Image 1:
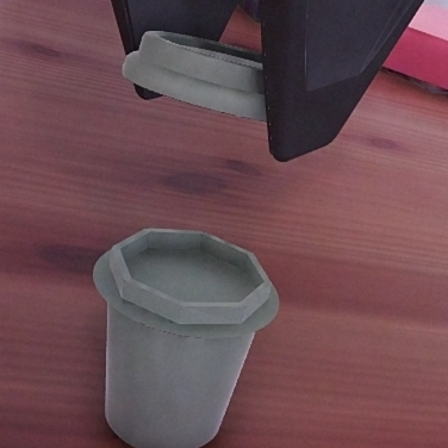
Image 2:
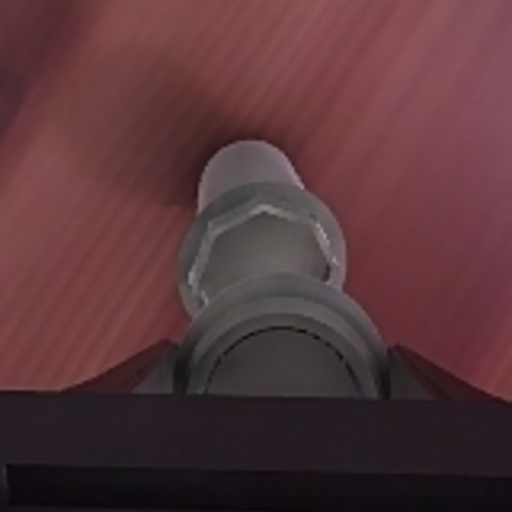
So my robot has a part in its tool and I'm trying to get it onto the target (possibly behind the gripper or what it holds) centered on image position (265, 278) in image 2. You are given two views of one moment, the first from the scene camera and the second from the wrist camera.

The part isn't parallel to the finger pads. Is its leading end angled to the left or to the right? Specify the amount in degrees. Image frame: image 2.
Can't tell exactly from this view: probably between 11° left and 39° right. I'd look again from closer, or from another side.
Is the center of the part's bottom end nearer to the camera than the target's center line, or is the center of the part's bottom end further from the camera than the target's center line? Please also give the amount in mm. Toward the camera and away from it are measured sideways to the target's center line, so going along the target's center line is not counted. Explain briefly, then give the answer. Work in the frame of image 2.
Image 2: leading end at [282, 386], target at [265, 278]
Image 1: leading end at [230, 98], target at [193, 265]
Let g be the gap along the axis, d the offset away from image 2's camera, and s the offset to the right in image 2
s ≈ -0.9 mm
In image 2 it looks 15.4 mm out along the axis: 0.53 g + 0.85 d = 15.4
In image 1 it looks 29.8 mm out along the axis: 0.87 g - 0.38 d - 0.3 s = 29.8
Solving: g = 32.9 mm, d = -2.4 mm
Answer: nearer, 2.4 mm
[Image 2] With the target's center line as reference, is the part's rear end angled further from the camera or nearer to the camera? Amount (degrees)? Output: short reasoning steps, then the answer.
Leading end at [282, 386]
10 mm back along its center line: [281, 428]
If it were straight, that would be at [291, 434]
The difference has a component of 7.3 px nearer to the camera
At about 6.45 px/mm, that's 7.3 / 6.45 = 1.1 mm
Its rear end leans asin(1.1 / 10) = 6° that way, so its leading end points further from the camera
Answer: nearer, 6°
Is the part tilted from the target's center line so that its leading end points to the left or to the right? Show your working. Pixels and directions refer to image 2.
Leading end at [282, 386]
10 mm back along its center line: [281, 428]
If it were straight, that would be at [291, 434]
The difference has a component of 8.0 px to the left
At about 6.7 px/mm, that's 8.0 / 6.7 = 1.2 mm
Its rear end leans asin(1.2 / 10) = 7° that way, so its leading end points to the right
Answer: right
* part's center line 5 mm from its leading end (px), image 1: [236, 68]
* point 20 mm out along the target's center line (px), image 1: [212, 170]
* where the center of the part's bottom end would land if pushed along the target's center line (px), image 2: [259, 269]
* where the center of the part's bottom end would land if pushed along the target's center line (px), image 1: [198, 260]
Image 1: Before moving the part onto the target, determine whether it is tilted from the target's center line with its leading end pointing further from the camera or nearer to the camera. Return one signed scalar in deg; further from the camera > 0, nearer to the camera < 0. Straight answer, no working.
-9
